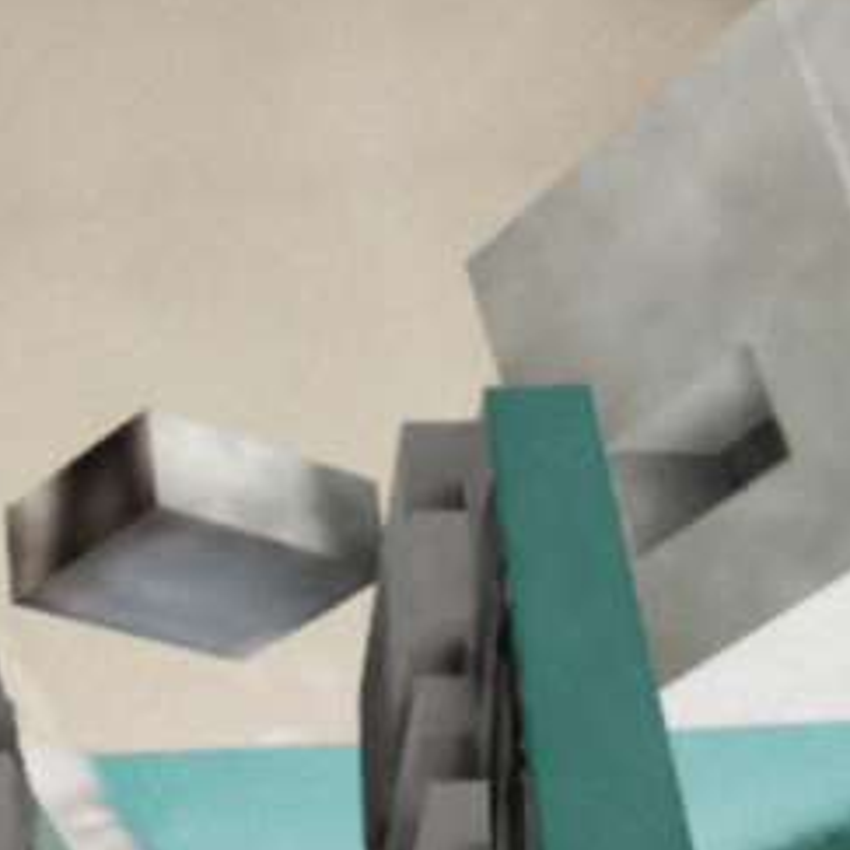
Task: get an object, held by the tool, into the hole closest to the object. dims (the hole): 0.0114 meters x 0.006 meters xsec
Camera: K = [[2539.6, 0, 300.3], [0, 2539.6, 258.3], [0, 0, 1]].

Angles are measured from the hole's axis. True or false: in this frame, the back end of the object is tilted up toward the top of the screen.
True
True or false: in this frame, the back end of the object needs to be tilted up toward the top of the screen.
False
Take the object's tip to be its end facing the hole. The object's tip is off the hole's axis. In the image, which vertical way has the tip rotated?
Down
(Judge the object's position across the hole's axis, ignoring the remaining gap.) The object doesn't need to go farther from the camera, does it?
No, it doesn't.
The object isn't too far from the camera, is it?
Yes, it is.
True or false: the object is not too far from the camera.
False
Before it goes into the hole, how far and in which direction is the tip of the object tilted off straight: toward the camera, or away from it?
6° away from the camera
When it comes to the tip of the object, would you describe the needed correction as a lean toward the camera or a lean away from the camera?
Toward
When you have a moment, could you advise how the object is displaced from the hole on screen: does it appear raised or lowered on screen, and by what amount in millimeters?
Lowered, 5.8 mm
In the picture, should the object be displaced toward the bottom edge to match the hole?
No
